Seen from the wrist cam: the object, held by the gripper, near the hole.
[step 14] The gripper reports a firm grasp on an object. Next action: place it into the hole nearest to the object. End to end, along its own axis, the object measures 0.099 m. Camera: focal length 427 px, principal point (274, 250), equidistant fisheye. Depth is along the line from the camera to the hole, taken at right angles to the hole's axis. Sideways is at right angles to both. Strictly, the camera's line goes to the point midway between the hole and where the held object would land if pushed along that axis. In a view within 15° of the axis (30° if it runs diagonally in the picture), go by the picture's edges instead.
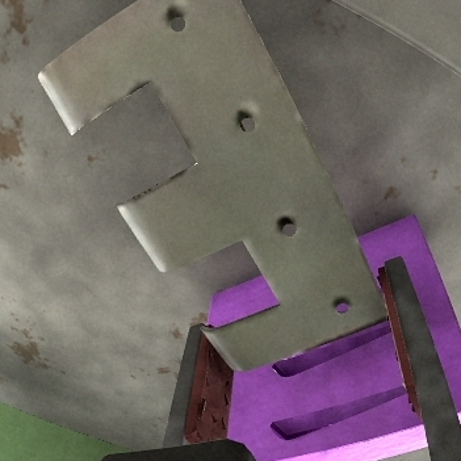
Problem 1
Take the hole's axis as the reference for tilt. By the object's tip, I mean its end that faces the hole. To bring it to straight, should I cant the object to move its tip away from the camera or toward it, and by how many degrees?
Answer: Tip away from the camera, 7°

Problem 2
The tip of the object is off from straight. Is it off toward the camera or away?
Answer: toward

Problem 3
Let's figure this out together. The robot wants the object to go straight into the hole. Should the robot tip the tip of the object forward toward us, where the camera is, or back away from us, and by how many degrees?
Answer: Back away from us, 7 degrees.

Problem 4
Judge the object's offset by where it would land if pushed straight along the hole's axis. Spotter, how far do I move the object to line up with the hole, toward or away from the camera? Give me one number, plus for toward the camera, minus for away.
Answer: +4.6 mm

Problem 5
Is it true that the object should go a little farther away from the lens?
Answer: No

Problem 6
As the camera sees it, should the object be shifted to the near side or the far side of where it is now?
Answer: the near side

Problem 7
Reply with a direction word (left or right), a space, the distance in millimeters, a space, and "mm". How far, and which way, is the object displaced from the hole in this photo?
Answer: right 3.7 mm

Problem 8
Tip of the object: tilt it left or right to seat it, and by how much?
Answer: Right by 6°
